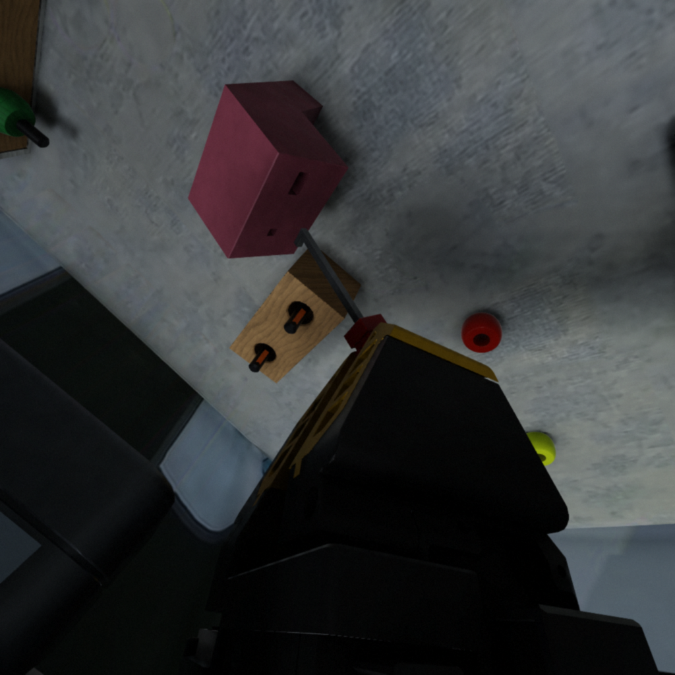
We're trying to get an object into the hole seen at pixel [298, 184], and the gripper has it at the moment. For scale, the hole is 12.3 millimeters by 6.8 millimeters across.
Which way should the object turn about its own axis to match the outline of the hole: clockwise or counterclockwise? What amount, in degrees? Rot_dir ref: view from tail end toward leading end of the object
Clockwise, 5 deg
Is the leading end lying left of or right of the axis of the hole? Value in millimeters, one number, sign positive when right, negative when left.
-13.4
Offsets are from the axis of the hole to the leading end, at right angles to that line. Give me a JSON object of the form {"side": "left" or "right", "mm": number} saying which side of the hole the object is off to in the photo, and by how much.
{"side": "left", "mm": 13.4}
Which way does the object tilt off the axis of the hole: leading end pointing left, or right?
Right
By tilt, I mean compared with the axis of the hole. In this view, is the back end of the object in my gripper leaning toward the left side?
Yes
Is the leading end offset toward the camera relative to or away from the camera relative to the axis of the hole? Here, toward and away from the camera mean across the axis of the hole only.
Toward
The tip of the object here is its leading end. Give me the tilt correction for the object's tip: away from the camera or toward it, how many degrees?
Toward the camera, 5°
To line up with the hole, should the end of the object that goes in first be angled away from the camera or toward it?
toward
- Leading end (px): x=299, y=235
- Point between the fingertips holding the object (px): x=376, y=342
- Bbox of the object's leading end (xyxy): [293, 227, 306, 242]
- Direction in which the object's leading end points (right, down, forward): [-0.49, -0.81, 0.31]
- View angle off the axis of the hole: 54 deg
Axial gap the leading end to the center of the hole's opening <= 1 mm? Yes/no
No
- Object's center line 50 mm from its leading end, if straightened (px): x=367, y=326
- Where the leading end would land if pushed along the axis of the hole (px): x=268, y=193
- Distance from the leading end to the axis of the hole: 15.9 mm
